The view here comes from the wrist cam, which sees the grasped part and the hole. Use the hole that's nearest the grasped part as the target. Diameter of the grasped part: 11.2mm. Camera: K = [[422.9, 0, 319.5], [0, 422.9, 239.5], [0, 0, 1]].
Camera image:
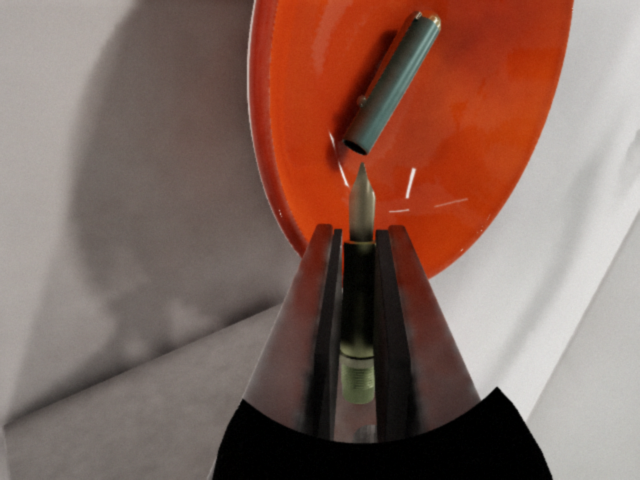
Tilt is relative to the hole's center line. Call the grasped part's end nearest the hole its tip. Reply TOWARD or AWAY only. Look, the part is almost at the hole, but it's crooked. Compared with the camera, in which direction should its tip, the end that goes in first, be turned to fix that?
AWAY
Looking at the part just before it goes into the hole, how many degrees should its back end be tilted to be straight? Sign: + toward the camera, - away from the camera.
+19.6°
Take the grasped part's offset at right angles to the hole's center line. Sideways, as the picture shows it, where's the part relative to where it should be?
Too far left
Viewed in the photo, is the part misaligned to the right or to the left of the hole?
Left
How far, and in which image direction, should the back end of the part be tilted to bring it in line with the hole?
2.6° to the right
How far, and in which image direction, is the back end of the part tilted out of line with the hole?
2.6° to the left
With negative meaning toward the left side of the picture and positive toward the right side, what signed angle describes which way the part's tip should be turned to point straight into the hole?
-2.6°
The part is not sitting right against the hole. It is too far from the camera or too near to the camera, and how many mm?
Too near to the camera, by 2.9 mm.
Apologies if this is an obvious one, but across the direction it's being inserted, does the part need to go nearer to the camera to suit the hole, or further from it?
further
